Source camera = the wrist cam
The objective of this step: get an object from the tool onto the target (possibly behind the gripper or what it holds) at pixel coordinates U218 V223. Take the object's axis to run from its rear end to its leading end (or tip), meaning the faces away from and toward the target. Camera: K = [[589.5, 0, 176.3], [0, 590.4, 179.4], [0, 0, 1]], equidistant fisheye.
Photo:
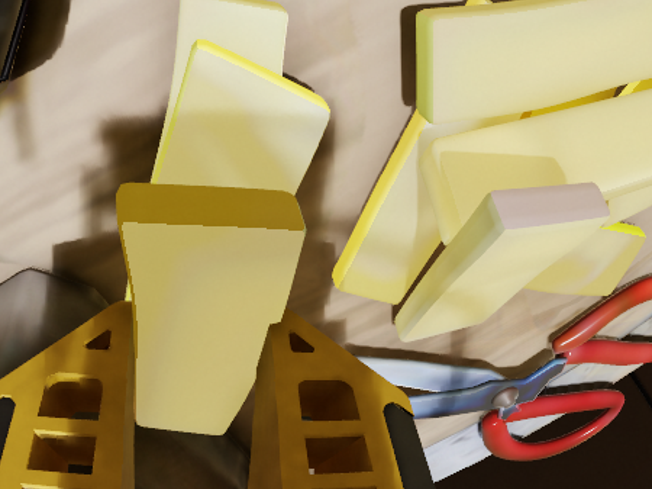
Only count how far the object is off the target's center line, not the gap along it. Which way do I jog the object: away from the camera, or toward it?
toward

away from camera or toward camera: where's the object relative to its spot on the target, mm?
away from camera, 20.2 mm

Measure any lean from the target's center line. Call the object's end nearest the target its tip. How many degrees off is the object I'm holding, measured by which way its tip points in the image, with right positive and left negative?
5.5°

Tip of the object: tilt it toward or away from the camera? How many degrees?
Away, 12.7°

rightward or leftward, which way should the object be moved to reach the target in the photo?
rightward

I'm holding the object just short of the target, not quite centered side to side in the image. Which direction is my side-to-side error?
Leftward.

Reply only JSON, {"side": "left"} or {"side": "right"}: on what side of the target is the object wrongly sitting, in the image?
{"side": "left"}
